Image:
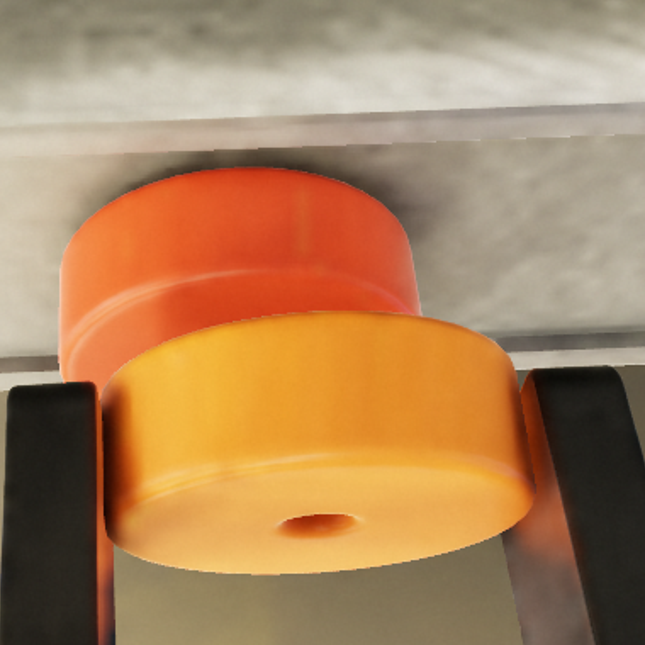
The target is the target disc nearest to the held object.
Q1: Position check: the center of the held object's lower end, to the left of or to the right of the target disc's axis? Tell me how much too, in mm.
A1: 5.4 mm right
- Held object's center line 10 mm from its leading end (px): (316, 507)
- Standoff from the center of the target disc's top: 8.0 mm

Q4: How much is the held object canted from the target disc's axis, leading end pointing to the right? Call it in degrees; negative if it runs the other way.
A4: 0
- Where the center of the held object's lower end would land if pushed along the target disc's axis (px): (297, 301)
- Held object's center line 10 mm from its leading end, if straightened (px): (316, 501)
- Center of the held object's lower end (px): (305, 386)
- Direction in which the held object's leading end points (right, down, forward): [-0.05, -0.86, 0.50]

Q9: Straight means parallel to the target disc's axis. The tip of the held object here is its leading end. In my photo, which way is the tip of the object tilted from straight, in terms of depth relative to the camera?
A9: Toward the camera
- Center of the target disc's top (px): (242, 371)

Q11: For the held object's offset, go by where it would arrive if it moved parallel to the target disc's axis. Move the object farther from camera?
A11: Yes
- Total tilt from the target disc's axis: 8°
